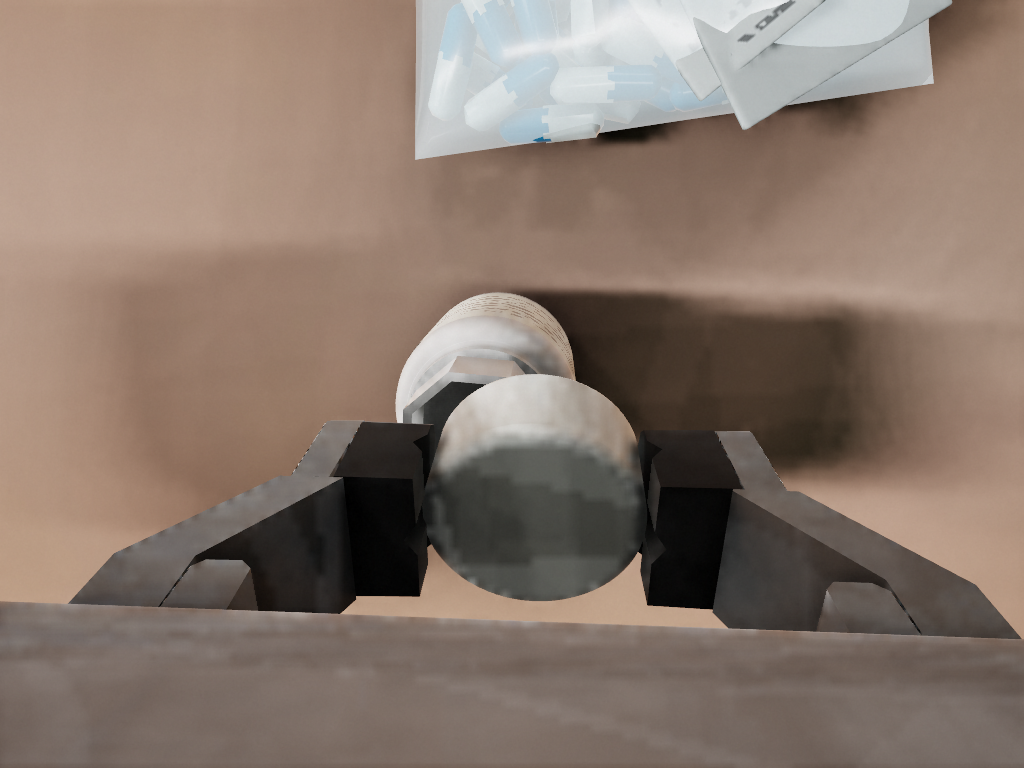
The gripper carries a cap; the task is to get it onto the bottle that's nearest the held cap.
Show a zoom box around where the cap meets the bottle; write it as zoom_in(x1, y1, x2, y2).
zoom_in(270, 220, 770, 720)
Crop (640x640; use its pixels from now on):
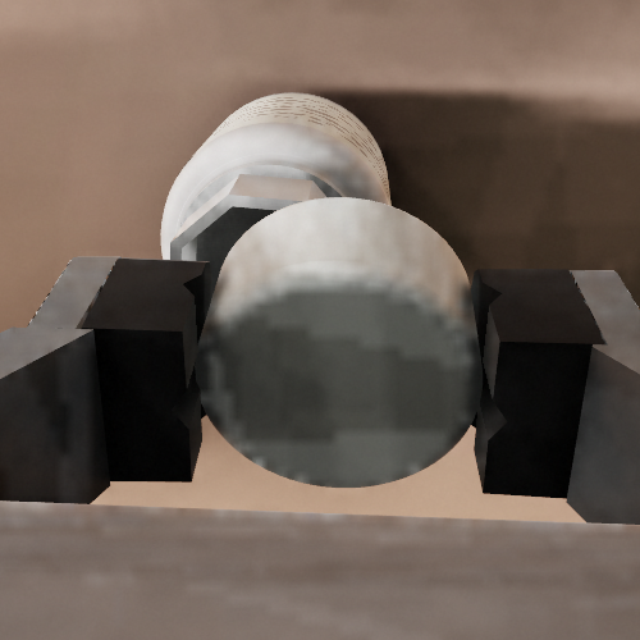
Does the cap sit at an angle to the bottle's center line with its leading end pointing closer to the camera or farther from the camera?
closer
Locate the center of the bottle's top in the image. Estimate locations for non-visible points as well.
[261, 288]
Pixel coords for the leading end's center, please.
[342, 307]
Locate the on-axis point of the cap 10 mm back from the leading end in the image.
[338, 363]
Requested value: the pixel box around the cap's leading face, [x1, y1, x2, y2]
[216, 196, 471, 403]
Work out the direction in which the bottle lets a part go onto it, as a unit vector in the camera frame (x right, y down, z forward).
[0.06, -0.27, 0.96]
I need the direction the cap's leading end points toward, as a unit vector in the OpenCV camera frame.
[0.08, -0.50, 0.86]
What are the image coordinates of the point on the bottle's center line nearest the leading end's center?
[257, 301]
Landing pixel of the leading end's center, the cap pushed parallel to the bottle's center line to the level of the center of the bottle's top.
[343, 294]
